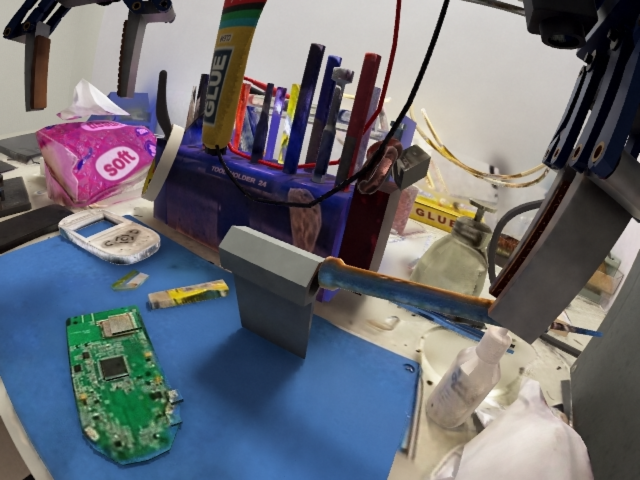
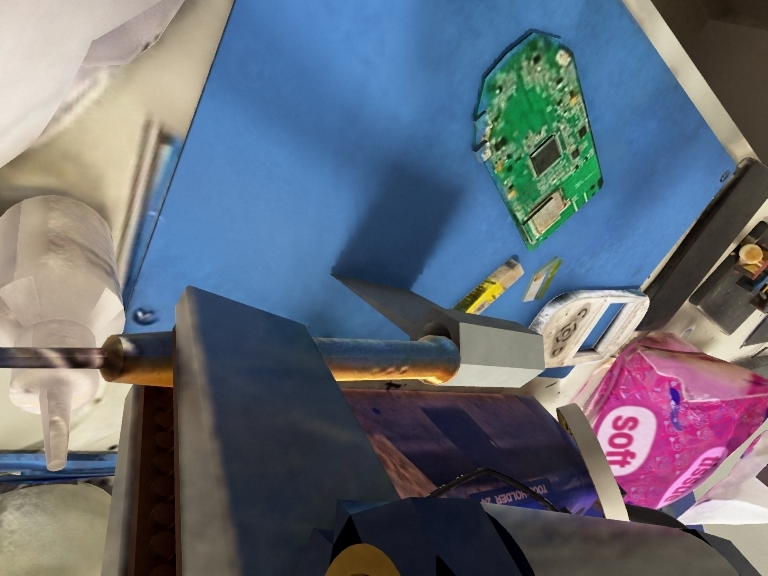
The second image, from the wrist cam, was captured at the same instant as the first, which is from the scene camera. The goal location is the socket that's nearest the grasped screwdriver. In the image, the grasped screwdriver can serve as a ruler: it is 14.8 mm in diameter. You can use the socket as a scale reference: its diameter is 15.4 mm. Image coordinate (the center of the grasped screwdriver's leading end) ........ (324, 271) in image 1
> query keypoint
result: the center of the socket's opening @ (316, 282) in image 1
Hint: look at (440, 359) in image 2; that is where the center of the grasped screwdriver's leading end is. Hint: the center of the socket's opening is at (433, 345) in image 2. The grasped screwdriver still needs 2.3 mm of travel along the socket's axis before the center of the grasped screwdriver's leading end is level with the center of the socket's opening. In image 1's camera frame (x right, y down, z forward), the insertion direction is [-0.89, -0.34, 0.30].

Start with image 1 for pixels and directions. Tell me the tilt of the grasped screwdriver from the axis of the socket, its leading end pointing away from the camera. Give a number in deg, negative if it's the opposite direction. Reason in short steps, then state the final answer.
If it were straight, the grasped screwdriver would be seen about 75° from end-on
It's seen about 64° from end-on
Its rear end leans 75 - 64 = 11° towards the camera, so its leading end points away from the camera
Answer: 11
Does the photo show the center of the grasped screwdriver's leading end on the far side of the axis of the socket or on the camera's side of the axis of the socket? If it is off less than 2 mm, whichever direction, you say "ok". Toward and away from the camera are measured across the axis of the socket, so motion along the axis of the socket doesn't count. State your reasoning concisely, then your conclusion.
Image 1: leading end at (324, 271), socket at (316, 282)
Image 2: leading end at (440, 359), socket at (433, 345)
Let g be the gap along the axis, d the offset away from image 1's camera, and s the offset downward in image 1
s ≈ -6.3 mm
In image 1 it looks 1.2 mm out along the axis: 0.97 g + 0.26 d + 0.01 s = 1.2
In image 2 it looks -2.7 mm out along the axis: 0.67 g + 0.68 d + 0.3 s = -2.7
Solving: g = 2.2 mm, d = -3.4 mm
Answer: Camera's side
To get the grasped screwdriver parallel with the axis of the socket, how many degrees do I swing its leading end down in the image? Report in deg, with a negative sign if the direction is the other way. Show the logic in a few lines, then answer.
Leading end at (324, 271)
50 mm back along its center line: (432, 298)
If it were straight, that would be at (426, 312)
The difference has a component of 13.9 px up in the image
At about 2.39 px/mm, that's 13.9 / 2.39 = 5.8 mm
Its rear end leans asin(5.8 / 50) = 7° that way, so its leading end points down in the image
Answer: -7
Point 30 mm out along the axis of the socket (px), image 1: (375, 307)
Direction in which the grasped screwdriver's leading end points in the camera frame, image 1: [-0.86, -0.18, 0.47]
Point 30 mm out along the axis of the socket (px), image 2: (363, 337)
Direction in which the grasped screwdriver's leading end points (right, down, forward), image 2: [0.57, 0.13, 0.81]
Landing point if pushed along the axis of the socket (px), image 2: (445, 360)
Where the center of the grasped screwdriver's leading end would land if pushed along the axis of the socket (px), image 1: (319, 269)
